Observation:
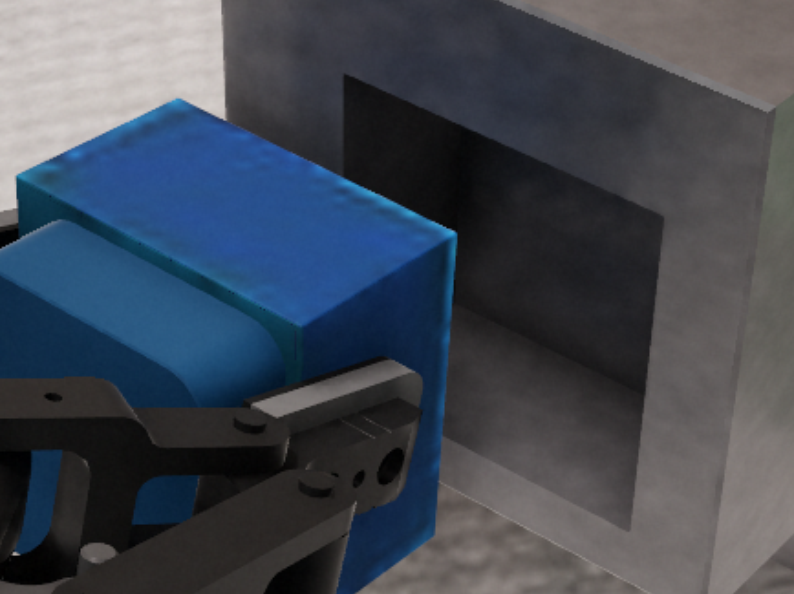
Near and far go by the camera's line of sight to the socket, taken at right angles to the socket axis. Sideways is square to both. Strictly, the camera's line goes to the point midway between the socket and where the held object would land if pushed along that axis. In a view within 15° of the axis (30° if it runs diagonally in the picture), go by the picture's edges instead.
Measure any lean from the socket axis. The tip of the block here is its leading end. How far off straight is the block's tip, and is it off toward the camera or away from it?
2°, away from the camera
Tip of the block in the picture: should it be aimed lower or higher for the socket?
higher
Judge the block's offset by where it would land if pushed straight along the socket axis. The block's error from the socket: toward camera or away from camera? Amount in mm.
Away from camera, 28 mm.
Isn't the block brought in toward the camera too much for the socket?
No
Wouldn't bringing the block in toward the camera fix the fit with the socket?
Yes
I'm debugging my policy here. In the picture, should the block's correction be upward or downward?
Downward
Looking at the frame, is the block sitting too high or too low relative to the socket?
Too high
